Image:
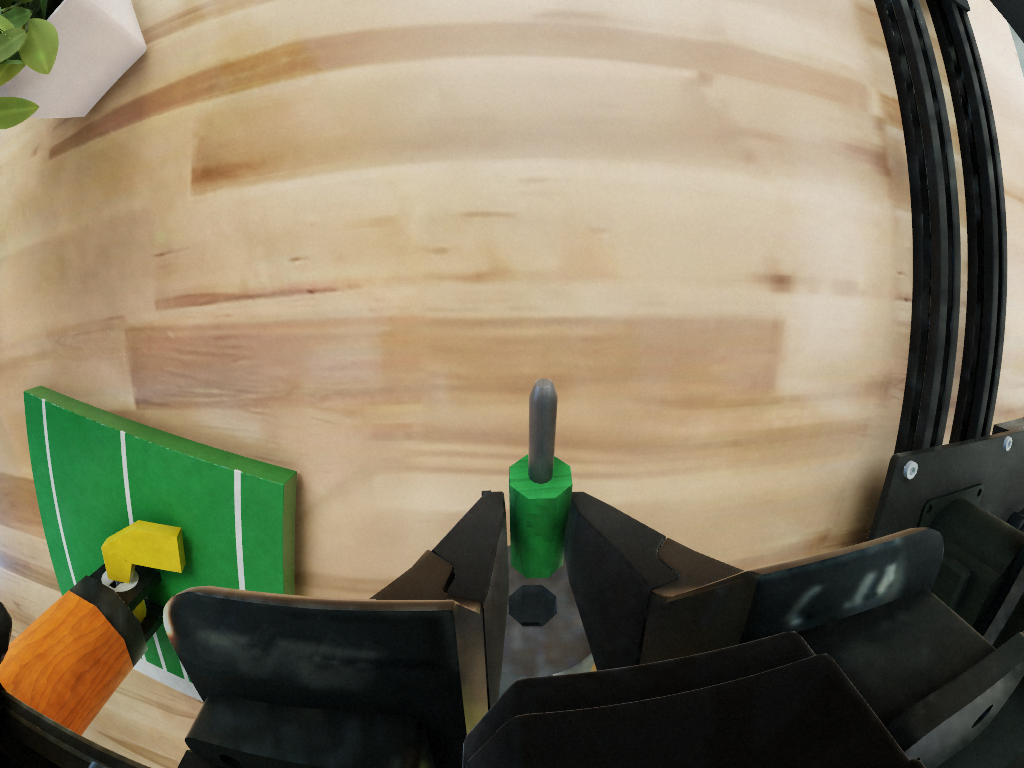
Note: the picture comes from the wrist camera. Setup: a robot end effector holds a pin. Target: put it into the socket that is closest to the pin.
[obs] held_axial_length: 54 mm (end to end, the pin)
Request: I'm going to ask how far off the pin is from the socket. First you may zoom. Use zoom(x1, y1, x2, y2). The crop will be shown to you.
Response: zoom(370, 390, 660, 680)
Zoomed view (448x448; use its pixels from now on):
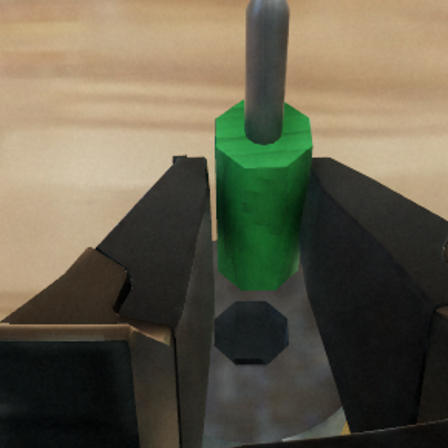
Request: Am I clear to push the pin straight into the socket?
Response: Yes. It's lined up and straight, so guide it straight in.
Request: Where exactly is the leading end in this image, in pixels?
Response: [257, 258]
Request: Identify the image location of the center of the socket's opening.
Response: [251, 332]
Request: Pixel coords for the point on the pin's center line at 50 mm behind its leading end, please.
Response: [267, 16]
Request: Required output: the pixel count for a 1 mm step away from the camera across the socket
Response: 4.4
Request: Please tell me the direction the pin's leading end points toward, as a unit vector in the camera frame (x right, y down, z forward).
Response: [0.01, 0.82, 0.57]
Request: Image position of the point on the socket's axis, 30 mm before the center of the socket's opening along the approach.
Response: [255, 253]
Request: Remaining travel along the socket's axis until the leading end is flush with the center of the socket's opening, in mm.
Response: 28.8 mm
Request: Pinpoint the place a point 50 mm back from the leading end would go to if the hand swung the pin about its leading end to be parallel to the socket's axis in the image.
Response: [269, 24]
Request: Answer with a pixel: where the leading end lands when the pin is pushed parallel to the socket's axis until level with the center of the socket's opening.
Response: [252, 333]
